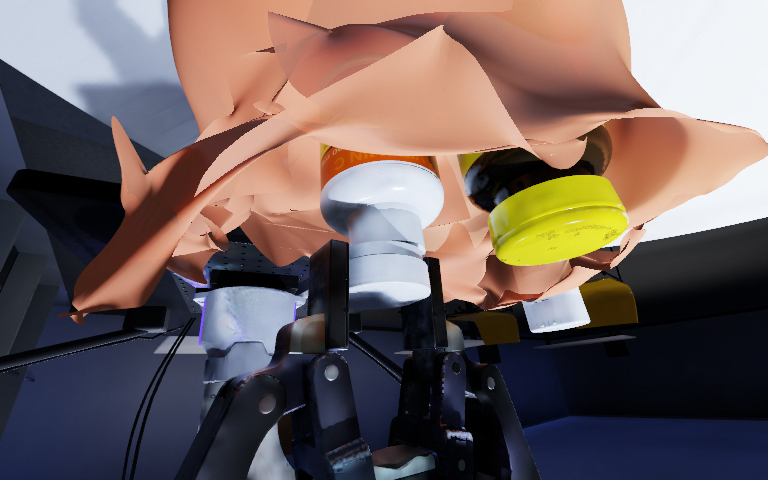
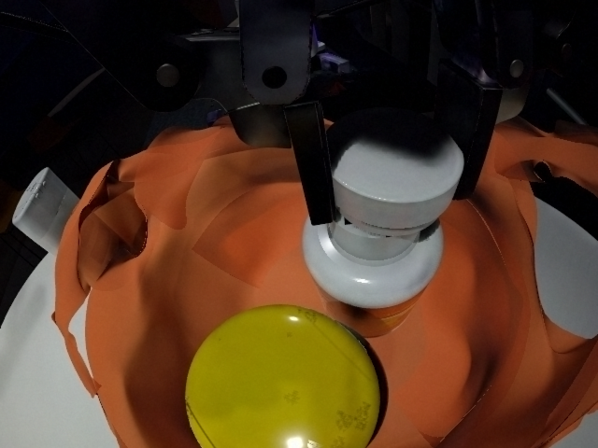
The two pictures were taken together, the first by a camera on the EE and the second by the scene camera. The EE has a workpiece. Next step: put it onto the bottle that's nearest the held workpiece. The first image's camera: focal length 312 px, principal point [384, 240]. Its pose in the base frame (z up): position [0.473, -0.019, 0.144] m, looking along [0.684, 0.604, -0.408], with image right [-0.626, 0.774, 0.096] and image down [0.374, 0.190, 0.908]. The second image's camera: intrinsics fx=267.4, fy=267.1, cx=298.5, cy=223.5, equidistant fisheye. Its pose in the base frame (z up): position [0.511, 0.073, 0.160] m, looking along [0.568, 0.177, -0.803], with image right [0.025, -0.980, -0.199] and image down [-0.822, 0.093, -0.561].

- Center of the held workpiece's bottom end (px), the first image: [378, 259]
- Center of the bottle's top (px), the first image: [387, 256]
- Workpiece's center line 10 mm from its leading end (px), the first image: [379, 282]
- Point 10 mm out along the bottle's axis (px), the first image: [390, 278]
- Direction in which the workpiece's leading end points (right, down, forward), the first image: [-0.08, -0.90, 0.42]
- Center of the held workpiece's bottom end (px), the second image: [388, 185]
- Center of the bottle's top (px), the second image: [375, 193]
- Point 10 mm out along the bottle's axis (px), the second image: [375, 170]
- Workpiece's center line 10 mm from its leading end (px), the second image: [391, 161]
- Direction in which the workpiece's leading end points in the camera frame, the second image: [0.18, 0.56, 0.81]
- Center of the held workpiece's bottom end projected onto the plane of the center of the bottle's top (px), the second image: [388, 189]
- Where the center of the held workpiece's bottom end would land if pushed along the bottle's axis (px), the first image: [377, 255]

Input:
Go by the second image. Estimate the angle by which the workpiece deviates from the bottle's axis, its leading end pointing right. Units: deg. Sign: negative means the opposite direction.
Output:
-1

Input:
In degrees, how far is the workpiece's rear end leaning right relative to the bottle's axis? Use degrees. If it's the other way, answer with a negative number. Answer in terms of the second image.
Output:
+1

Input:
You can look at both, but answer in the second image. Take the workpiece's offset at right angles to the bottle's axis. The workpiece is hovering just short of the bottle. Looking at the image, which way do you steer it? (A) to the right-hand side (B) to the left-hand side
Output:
B

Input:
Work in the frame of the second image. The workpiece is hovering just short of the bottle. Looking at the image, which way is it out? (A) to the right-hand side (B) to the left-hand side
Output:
A

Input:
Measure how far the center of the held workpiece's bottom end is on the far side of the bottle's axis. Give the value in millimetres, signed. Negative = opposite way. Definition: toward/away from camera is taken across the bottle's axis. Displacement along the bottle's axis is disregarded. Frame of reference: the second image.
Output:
+2.2

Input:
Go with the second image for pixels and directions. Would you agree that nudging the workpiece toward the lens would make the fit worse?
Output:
No

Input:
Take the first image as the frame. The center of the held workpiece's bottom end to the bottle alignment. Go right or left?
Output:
Right
